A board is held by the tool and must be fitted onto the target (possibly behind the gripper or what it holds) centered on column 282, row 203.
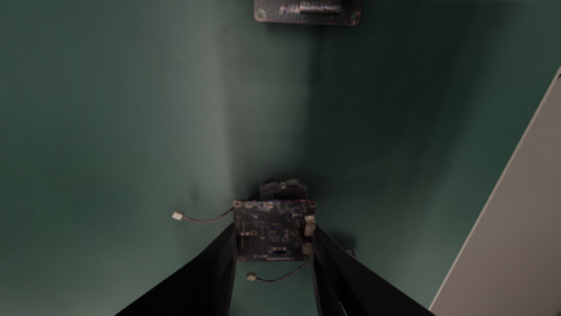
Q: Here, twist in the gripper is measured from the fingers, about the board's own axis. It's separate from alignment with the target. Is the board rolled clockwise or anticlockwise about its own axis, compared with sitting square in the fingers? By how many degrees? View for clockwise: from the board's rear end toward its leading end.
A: 0.6° clockwise
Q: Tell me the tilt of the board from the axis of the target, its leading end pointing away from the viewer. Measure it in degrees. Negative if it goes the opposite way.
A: +1.1
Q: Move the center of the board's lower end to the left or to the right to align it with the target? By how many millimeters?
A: 5.0 mm right
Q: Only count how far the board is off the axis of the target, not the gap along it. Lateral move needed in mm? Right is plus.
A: 5.0 mm
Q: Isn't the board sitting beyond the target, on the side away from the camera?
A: Yes
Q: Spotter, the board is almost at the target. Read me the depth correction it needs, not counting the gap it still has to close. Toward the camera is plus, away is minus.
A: +8.2 mm
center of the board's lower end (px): [273, 230]
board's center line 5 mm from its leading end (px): [273, 238]
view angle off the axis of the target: 37.0°
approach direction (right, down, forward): [-0.03, -0.41, 0.91]
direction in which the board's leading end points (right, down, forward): [-0.04, -0.39, 0.92]
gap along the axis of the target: 11.2 mm
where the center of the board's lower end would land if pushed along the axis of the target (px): [273, 215]
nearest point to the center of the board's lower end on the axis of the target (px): [283, 217]
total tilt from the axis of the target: 1.2°
